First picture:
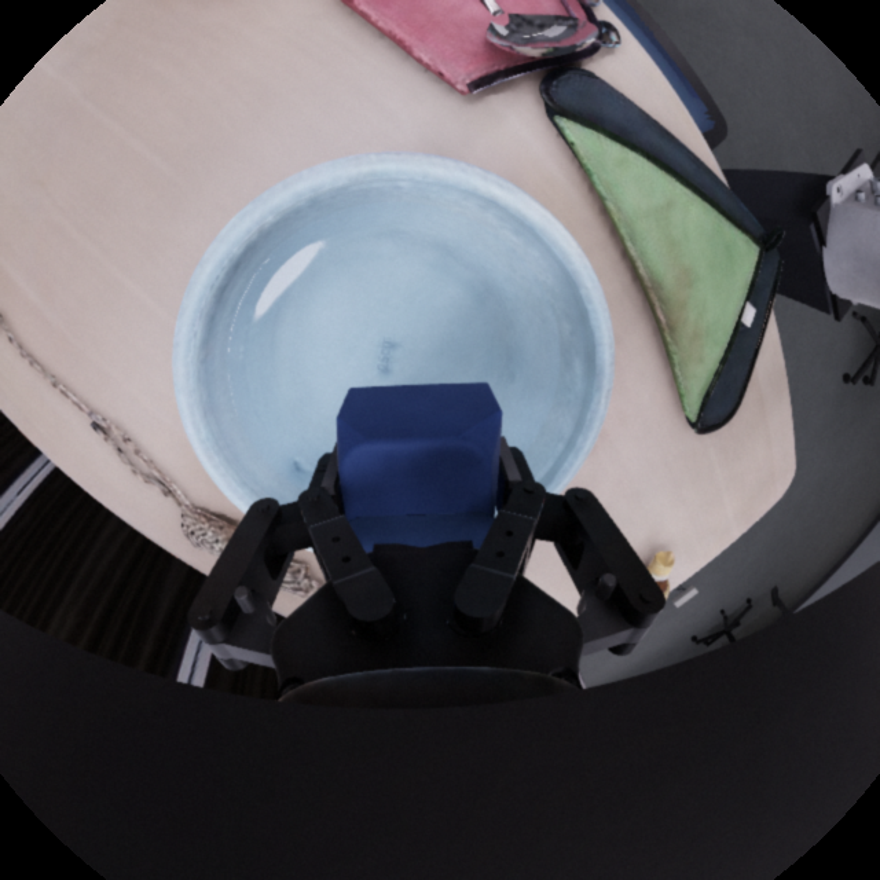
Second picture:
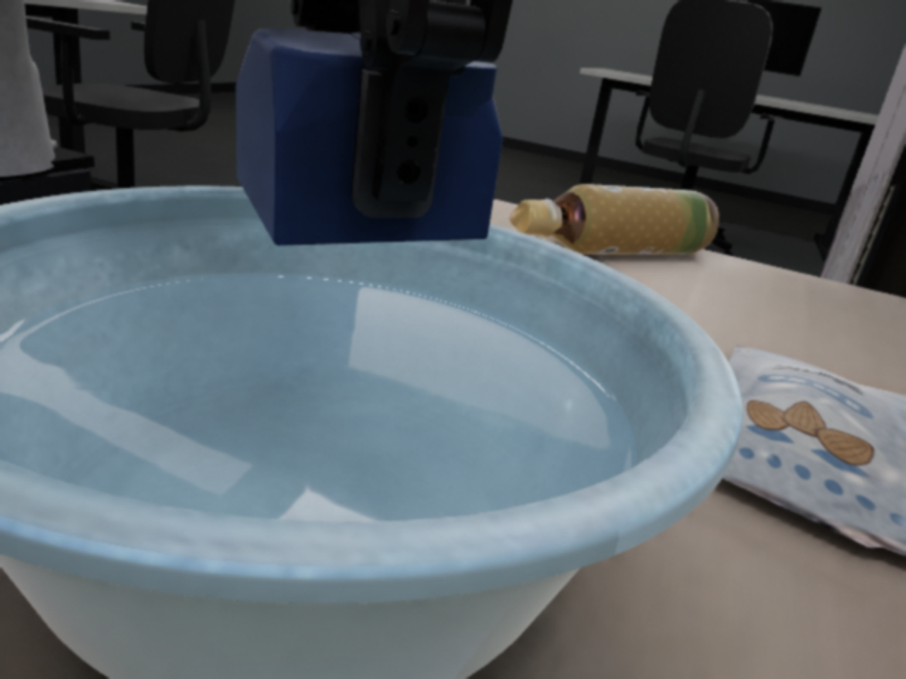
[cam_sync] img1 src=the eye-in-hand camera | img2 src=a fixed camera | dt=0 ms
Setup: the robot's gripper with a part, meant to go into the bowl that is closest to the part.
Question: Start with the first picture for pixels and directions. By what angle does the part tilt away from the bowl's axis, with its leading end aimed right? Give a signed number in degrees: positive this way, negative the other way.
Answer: 3
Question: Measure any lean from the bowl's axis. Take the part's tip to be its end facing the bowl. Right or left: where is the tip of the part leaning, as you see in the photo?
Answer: right
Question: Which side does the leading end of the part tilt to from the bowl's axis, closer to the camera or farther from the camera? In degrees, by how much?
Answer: Farther, 3°
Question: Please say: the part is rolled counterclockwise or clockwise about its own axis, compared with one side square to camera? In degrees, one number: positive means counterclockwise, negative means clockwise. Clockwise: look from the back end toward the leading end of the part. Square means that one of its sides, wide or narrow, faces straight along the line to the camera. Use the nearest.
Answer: 1
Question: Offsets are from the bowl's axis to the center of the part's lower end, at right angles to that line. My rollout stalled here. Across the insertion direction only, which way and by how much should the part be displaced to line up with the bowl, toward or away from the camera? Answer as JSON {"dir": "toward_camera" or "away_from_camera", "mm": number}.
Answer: {"dir": "toward_camera", "mm": 11.2}
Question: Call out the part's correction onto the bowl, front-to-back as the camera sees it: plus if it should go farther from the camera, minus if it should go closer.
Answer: -11.2 mm
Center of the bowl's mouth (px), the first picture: (393, 397)
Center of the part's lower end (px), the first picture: (421, 446)
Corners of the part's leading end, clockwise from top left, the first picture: (348, 387), (488, 381), (482, 496), (364, 501)
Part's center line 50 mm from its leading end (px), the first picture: (423, 511)
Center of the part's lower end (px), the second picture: (356, 207)
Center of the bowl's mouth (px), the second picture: (324, 325)
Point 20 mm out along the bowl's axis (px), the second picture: (329, 267)
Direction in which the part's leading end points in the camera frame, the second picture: [-0.13, 0.88, 0.46]
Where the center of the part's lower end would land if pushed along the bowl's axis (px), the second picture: (346, 310)
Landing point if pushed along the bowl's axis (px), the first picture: (416, 412)
